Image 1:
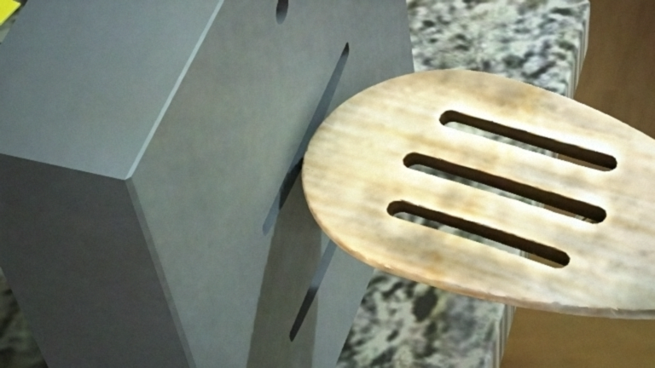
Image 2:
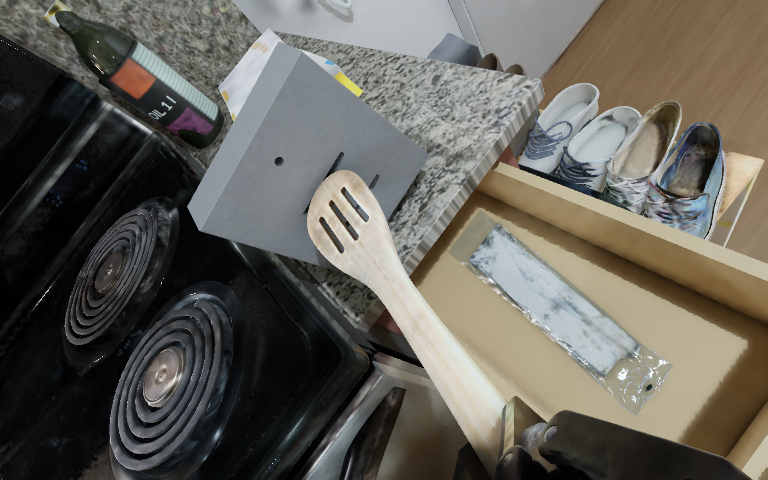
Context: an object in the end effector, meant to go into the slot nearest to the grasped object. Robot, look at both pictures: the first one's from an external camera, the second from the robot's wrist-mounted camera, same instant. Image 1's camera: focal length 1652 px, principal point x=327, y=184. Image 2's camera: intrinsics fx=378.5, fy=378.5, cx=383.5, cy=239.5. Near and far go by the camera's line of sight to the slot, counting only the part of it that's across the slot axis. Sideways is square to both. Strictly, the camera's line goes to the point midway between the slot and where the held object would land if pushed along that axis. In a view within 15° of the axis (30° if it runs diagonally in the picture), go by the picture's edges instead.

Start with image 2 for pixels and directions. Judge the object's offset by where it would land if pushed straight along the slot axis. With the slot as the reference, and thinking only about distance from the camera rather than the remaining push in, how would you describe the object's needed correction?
Further from the camera
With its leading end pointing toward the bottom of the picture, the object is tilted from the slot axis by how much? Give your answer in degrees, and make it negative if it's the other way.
-8
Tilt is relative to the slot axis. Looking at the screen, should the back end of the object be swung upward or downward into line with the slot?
upward
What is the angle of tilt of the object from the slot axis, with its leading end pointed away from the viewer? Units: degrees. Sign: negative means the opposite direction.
1
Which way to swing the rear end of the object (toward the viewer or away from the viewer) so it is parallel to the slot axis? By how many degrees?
1° away
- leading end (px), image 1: x=314, y=136
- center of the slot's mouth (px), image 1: x=308, y=139
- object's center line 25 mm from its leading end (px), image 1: x=413, y=164
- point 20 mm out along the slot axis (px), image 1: x=390, y=155
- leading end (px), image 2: x=320, y=186
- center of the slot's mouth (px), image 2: x=324, y=184
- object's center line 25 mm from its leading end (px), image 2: x=332, y=203
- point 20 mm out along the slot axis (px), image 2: x=337, y=195
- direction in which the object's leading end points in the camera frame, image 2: [-0.45, -0.59, 0.67]
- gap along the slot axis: 3.0 mm
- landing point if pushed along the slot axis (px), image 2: x=318, y=185
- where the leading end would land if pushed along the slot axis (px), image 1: x=302, y=134
